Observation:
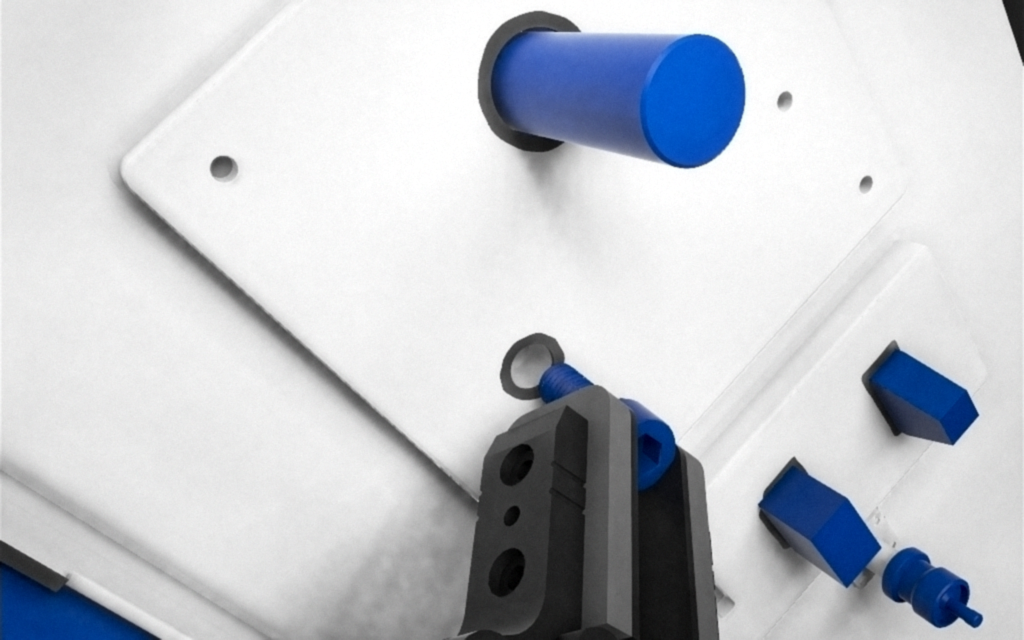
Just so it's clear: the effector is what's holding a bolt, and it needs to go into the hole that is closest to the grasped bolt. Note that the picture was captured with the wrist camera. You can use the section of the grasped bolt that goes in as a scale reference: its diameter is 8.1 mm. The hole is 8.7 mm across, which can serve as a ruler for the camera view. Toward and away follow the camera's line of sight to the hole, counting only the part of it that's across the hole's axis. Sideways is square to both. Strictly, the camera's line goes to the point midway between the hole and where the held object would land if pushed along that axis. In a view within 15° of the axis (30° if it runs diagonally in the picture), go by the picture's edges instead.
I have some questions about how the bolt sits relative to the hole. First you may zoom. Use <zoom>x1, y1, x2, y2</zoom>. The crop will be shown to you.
<zoom>470, 310, 620, 460</zoom>
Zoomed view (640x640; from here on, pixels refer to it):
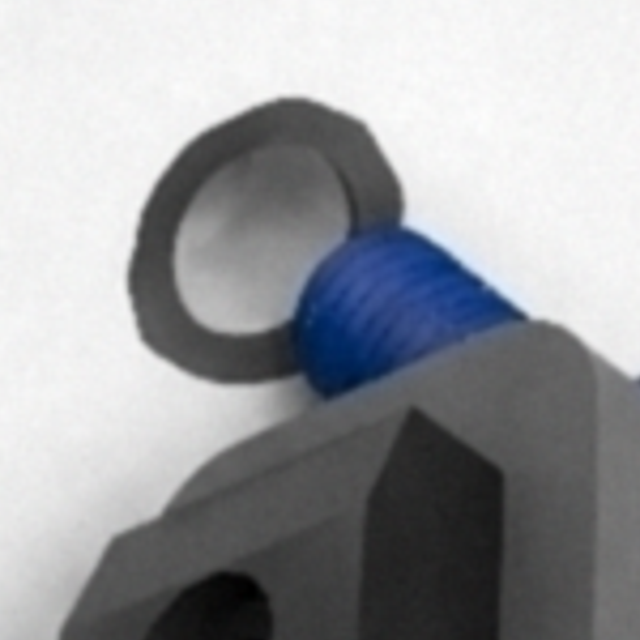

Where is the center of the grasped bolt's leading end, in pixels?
(374, 315)

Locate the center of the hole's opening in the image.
(267, 244)

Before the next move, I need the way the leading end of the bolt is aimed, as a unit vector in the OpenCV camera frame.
[-0.41, -0.33, 0.85]

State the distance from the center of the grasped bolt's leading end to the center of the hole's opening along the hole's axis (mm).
1.1

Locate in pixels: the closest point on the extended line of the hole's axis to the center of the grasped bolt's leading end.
(280, 253)

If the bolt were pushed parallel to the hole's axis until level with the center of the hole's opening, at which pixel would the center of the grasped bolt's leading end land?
(362, 306)

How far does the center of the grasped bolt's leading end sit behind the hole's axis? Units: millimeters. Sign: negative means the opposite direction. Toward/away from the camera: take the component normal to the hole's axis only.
5.9

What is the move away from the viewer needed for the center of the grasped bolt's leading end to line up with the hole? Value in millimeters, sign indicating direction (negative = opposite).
-5.9

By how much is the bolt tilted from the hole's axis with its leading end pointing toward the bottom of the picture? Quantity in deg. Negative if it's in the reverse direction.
-3
